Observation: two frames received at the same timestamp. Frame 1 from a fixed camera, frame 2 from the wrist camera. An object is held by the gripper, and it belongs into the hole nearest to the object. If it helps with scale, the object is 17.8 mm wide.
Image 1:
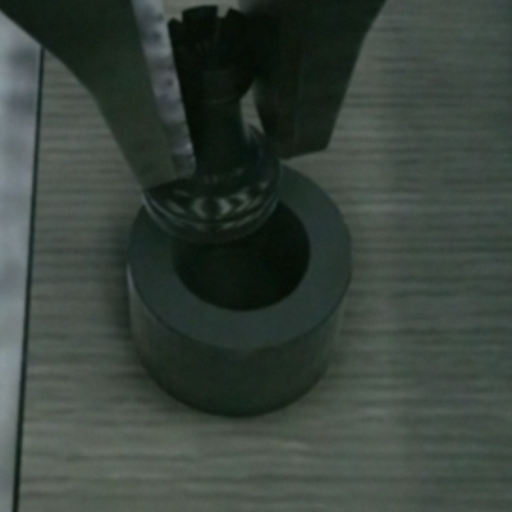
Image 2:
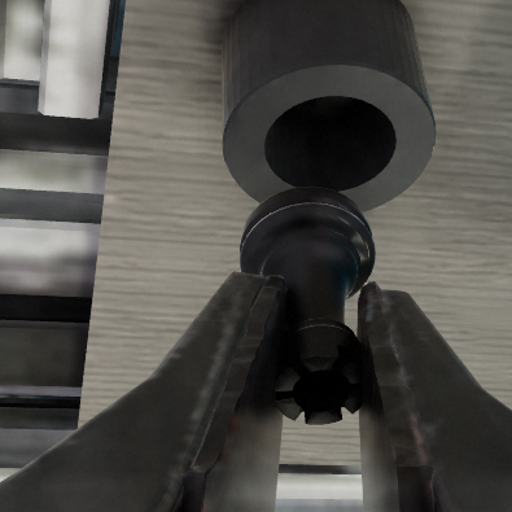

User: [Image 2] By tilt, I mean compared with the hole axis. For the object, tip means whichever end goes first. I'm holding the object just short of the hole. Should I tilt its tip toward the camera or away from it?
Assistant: Toward the camera.
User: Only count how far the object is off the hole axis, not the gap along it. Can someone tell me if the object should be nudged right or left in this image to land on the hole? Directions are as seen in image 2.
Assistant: It should be nudged right.
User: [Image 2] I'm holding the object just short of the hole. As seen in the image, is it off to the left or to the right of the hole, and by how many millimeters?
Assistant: To the left, 4.7 mm
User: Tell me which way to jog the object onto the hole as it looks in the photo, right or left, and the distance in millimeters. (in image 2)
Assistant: Right, 4.7 millimeters
